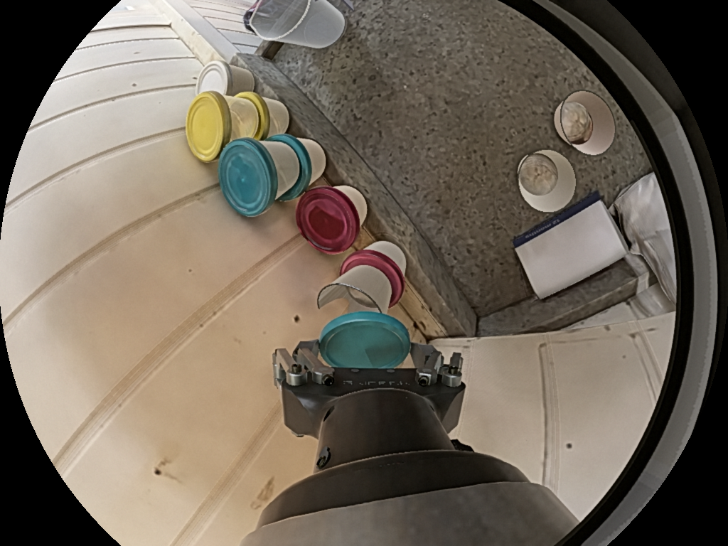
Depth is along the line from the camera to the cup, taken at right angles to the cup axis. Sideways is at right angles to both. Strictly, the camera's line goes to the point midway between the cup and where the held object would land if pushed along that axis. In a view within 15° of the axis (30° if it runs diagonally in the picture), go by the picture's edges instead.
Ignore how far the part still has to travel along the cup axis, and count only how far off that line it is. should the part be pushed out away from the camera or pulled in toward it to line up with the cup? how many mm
pushed out away from the camera, 15.5 mm
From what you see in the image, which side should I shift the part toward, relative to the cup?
The left
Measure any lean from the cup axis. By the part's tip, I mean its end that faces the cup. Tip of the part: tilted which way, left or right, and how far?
23° to the left
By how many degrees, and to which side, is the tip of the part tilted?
23° to the left
